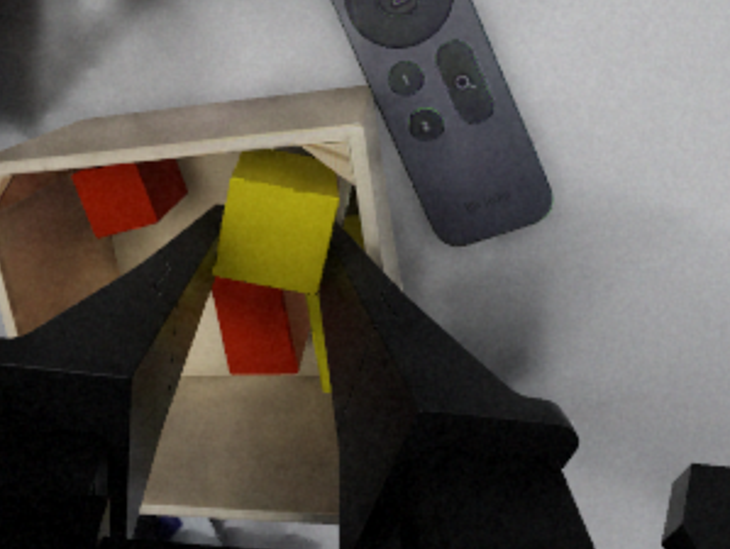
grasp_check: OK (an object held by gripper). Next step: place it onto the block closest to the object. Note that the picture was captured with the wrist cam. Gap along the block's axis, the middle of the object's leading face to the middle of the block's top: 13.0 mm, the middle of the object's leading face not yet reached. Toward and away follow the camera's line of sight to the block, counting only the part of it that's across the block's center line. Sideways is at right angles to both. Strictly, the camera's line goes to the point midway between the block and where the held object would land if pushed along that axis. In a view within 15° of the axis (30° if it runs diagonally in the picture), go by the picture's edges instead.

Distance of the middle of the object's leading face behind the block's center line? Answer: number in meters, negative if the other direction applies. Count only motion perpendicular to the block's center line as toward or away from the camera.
-0.0003
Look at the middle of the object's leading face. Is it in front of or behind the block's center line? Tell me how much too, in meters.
0.0003 m in front
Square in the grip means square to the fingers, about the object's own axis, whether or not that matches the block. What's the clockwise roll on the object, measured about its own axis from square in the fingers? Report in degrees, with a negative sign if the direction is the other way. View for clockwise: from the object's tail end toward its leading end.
2
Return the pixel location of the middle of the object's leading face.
(281, 194)
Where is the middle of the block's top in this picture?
(307, 189)
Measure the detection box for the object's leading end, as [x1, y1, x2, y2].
[228, 143, 334, 243]
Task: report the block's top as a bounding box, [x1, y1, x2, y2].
[259, 140, 357, 237]
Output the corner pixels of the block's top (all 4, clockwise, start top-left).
(272, 140), (357, 159), (341, 237), (259, 217)
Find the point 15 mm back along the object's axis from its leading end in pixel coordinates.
(277, 216)
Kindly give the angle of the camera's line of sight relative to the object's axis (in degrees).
25
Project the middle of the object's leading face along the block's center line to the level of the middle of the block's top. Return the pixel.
(289, 179)
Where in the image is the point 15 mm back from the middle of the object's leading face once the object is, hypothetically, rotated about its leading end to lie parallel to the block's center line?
(269, 215)
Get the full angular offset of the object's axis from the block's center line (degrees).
9
